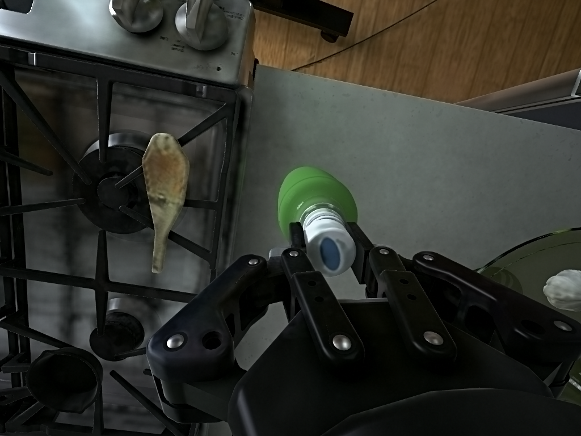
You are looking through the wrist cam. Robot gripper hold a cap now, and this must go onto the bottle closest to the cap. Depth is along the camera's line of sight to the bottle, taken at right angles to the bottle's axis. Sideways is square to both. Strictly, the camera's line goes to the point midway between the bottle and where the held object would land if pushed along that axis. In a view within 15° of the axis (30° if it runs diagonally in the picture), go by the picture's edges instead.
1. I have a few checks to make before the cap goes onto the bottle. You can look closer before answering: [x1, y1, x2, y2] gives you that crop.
[280, 210, 380, 310]
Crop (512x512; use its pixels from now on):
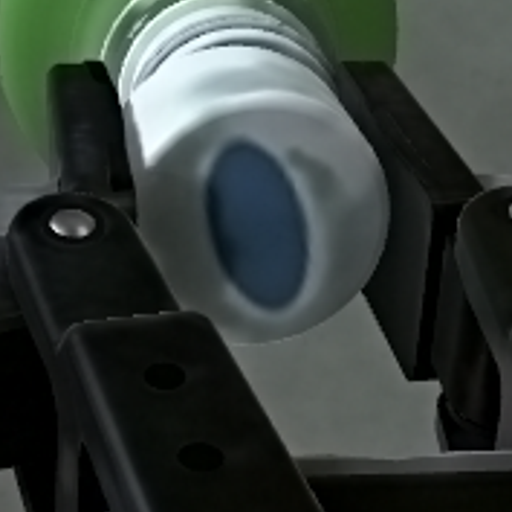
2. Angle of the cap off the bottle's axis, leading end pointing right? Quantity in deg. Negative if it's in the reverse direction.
-1
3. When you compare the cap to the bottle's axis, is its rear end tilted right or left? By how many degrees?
right, 1 degree
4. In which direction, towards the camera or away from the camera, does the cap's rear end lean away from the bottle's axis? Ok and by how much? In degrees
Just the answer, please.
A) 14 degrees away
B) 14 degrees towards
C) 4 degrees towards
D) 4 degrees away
D
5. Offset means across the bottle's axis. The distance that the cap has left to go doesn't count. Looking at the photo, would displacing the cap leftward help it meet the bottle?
No
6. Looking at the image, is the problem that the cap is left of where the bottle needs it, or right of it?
It's left of it.
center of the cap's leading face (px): (228, 166)
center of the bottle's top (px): (243, 137)
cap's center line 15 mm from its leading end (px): (254, 219)
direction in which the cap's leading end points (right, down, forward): [-0.07, -0.30, 0.95]
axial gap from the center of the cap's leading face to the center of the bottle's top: 7 mm
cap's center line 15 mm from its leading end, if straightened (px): (248, 211)
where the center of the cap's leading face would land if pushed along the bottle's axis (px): (220, 148)
